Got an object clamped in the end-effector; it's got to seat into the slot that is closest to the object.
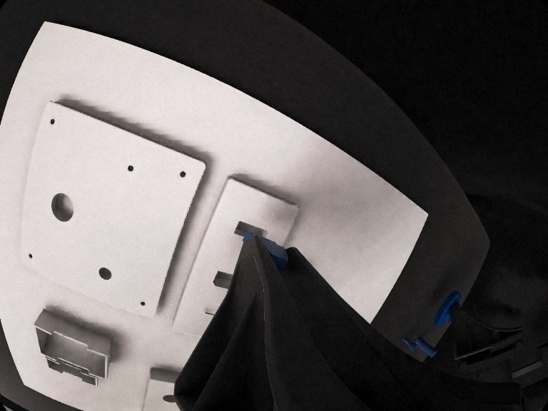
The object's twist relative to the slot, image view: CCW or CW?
CW
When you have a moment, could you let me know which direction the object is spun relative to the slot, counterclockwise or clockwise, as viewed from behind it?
Clockwise
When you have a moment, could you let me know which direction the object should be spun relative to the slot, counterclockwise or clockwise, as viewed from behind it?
Counterclockwise
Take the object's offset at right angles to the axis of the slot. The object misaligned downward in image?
No
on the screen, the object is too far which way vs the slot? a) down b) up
b
